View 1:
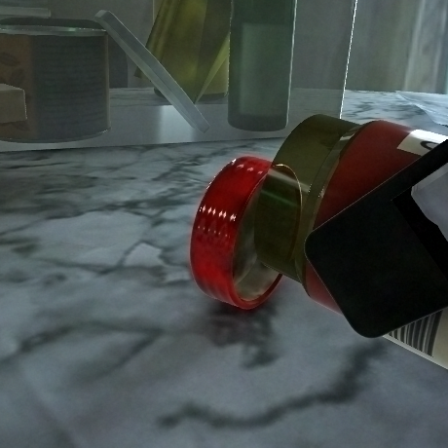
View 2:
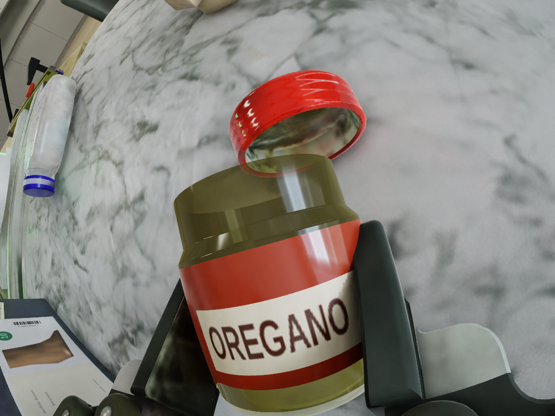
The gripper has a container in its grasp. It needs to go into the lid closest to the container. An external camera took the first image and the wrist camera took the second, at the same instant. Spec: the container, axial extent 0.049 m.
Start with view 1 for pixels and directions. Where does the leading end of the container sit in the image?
[300, 192]
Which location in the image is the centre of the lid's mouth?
[269, 237]
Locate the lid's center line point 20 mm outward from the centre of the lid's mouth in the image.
[333, 256]
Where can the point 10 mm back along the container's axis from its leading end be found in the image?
[337, 205]
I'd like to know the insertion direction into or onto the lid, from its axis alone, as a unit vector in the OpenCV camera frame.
[-0.85, -0.19, 0.49]
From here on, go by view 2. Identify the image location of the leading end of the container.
[254, 188]
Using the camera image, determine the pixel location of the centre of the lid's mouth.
[304, 146]
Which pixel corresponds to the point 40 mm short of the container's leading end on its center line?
[298, 343]
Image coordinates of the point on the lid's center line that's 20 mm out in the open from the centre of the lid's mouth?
[326, 203]
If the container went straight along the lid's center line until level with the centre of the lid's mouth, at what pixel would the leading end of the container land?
[240, 141]
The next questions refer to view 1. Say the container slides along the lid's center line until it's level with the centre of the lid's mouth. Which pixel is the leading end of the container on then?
[252, 180]
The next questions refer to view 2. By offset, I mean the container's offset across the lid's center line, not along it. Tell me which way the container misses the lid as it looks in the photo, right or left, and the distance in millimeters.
Left, 17.3 millimeters
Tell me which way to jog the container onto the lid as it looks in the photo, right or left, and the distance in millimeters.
Right, 17.3 millimeters
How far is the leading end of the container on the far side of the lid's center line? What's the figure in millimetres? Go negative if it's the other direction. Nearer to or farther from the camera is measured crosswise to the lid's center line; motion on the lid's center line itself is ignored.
-16.4
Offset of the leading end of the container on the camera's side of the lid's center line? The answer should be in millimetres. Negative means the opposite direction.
16.4
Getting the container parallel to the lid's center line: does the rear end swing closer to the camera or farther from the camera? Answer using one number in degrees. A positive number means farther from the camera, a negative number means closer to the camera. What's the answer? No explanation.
-6.2
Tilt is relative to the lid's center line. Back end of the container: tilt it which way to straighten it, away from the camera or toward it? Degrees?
Toward the camera, 6.2°
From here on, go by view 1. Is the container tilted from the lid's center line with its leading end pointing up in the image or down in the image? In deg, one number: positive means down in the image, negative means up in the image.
-6.5
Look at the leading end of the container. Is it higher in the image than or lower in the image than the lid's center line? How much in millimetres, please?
higher, 13.8 mm
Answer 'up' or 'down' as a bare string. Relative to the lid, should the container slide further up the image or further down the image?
down
